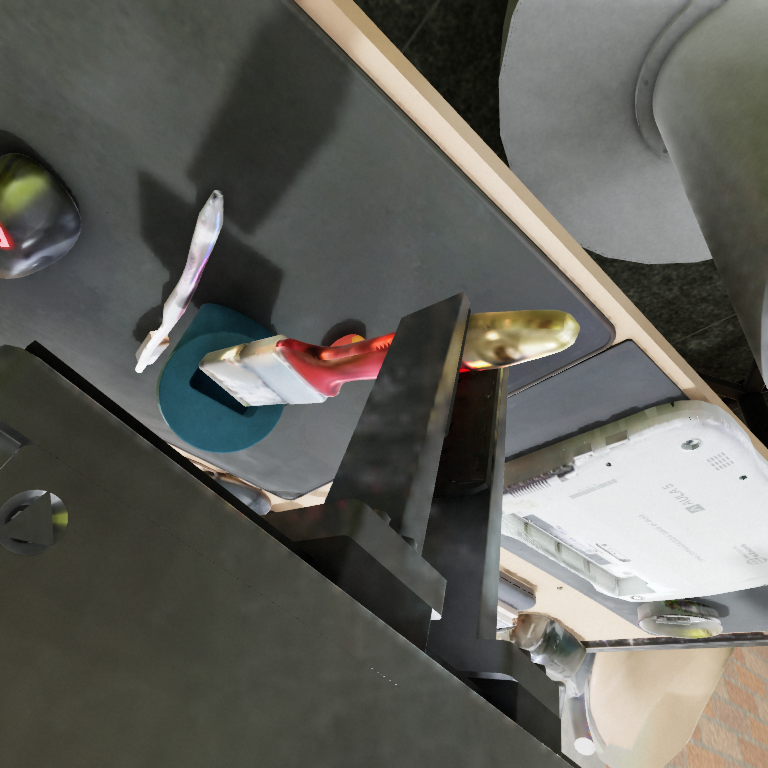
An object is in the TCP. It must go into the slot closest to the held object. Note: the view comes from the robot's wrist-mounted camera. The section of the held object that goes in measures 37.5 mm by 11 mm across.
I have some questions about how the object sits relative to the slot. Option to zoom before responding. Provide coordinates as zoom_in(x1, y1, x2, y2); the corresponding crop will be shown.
zoom_in(180, 230, 470, 520)
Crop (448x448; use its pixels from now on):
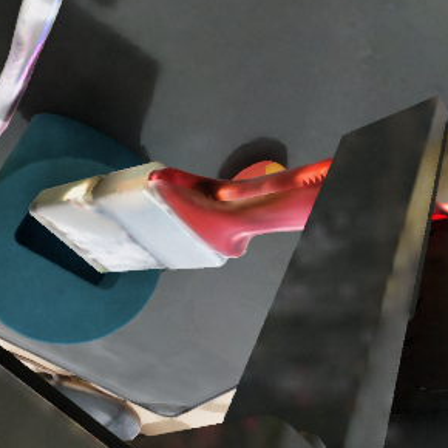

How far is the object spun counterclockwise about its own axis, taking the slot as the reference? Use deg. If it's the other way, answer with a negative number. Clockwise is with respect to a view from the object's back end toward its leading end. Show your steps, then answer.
Across its leading end, its midline runs from [32, 199] to [106, 263]
Matched to the slot, that would run from [28, 205] to [110, 257]
So it's rolled about 8° clockwise
Answer: -8

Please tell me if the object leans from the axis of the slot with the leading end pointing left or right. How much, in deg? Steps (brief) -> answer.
Leading end at [70, 232]
50 mm back along its center line: [146, 220]
If it were straight, that would be at [98, 231]
The difference has a component of 49.5 px right
At about 3.27 px/mm, that's 49.5 / 3.27 = 15.1 mm
Its back end leans asin(15.1 / 50) = 18° that way, so its leading end points left
Answer: left, 18°

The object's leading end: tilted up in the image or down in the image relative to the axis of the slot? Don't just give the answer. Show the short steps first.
Leading end at [70, 232]
50 mm back along its center line: [146, 220]
If it were straight, that would be at [98, 231]
The difference has a component of 11.5 px up in the image
At about 3.24 px/mm, that's 11.5 / 3.24 = 3.5 mm
Its back end leans asin(3.5 / 50) = 4° that way, so its leading end points down in the image
Answer: down

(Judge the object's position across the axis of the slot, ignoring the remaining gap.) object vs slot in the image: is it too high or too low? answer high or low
high

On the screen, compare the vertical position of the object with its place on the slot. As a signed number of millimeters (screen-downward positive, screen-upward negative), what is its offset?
-6.6 mm

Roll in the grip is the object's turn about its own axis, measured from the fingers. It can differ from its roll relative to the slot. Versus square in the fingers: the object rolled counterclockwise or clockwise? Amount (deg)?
counterclockwise, 3°
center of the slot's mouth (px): [71, 250]
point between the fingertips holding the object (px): [425, 174]
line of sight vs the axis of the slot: 9°
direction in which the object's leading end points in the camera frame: [-0.71, 0.07, 0.70]

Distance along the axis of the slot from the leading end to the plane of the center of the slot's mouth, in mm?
Hard to tell when looking along the axis: roughly 0 to 12 mm. A look from the side would settle it.
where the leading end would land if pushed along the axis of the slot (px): [67, 232]
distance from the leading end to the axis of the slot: 6.7 mm
